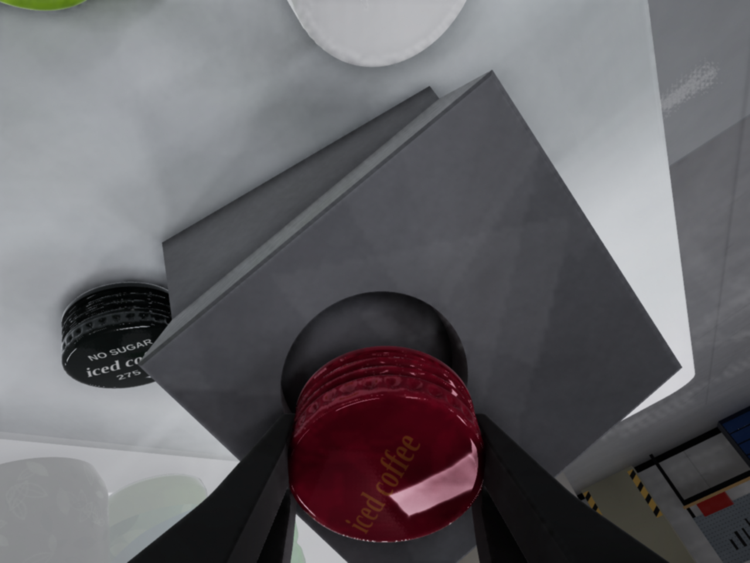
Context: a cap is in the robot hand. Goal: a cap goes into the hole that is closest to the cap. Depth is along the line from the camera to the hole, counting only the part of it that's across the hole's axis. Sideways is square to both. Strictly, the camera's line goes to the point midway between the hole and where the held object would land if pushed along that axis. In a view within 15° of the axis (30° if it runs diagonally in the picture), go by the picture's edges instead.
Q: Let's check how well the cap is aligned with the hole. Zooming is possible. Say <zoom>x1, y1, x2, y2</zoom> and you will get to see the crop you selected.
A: <zoom>300, 190, 650, 540</zoom>
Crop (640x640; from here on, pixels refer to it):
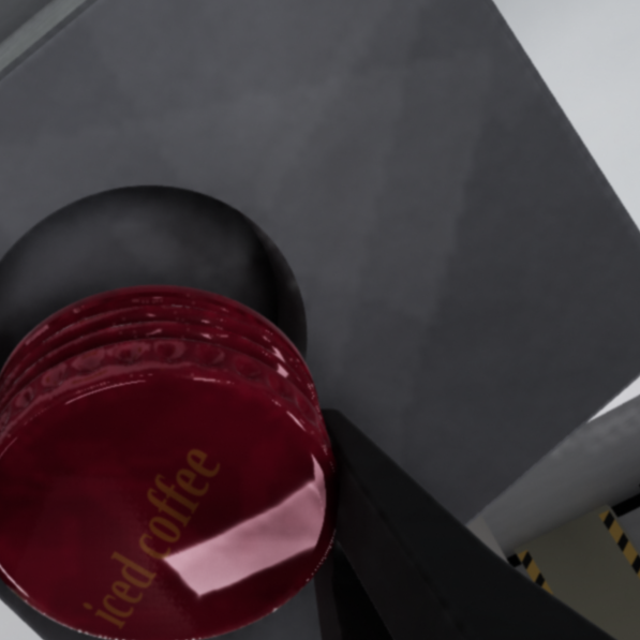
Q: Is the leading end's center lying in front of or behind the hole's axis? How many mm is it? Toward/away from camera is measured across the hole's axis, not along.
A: 4.9 mm behind
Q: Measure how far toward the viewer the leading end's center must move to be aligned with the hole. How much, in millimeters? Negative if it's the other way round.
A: 4.9
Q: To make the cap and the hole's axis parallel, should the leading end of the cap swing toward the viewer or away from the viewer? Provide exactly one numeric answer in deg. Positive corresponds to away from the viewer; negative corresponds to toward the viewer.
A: 8
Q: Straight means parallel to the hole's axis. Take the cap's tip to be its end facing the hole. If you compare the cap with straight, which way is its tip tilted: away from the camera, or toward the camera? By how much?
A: Toward the camera, 8 degrees
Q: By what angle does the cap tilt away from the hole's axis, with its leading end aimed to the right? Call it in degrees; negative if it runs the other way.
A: 15
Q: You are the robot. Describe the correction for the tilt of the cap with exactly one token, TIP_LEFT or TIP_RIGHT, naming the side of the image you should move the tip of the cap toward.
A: TIP_LEFT
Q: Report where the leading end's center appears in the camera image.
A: [154, 414]
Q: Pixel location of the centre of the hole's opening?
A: [142, 356]
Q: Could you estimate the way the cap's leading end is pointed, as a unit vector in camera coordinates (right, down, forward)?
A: [-0.01, -0.42, 0.91]
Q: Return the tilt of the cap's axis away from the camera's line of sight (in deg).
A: 40
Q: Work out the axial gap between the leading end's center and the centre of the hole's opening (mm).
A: 5.2
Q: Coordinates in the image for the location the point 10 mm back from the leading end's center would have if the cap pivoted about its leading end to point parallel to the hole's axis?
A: [173, 455]
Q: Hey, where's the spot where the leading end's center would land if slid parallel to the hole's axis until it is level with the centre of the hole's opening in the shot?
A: [145, 395]
